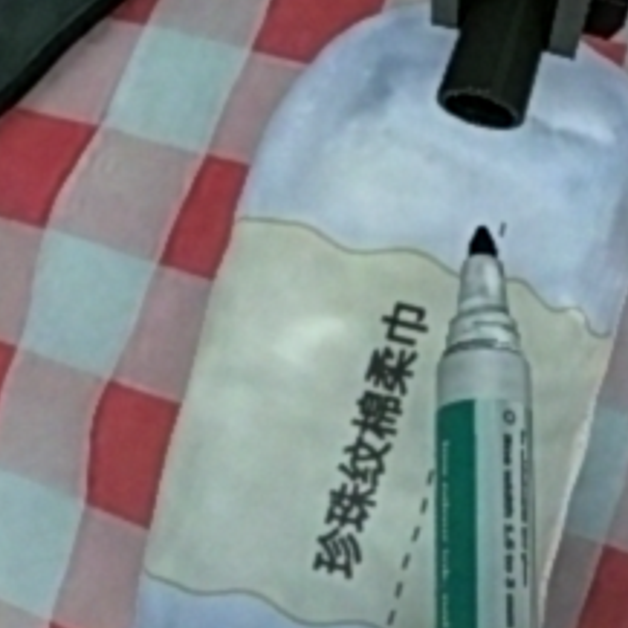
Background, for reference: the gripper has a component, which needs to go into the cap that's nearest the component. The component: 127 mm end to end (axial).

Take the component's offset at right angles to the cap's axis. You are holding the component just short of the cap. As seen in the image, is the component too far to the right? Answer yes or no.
Yes

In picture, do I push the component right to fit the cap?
No

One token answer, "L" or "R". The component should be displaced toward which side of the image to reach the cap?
L

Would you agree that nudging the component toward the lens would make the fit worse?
No

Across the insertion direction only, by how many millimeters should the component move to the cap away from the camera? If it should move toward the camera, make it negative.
-4.1 mm

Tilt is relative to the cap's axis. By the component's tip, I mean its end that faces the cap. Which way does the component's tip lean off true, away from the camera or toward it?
Away

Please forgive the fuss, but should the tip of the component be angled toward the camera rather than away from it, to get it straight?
Yes

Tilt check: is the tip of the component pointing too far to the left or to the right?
left

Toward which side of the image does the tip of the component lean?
Left
